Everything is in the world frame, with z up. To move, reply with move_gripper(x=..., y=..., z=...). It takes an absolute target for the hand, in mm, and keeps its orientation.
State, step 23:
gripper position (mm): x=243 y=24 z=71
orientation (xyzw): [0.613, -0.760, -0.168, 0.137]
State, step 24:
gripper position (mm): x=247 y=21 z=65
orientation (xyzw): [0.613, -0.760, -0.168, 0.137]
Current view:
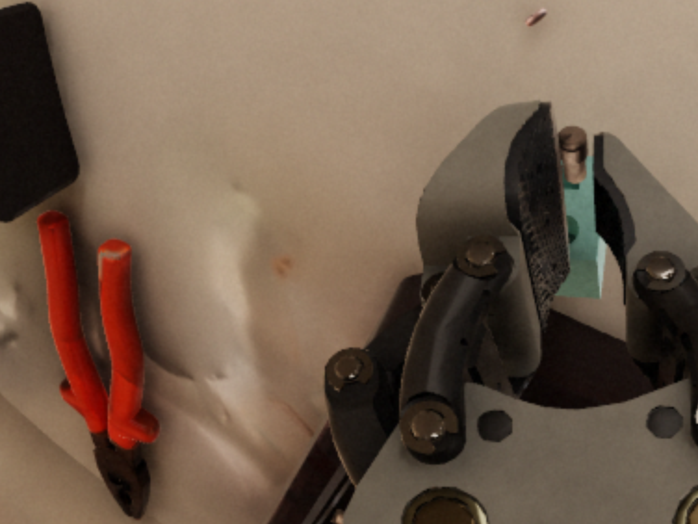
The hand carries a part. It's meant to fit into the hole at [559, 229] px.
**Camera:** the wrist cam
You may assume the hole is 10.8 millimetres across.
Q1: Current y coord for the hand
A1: 21 mm
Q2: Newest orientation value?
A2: [0.613, -0.760, -0.168, 0.137]
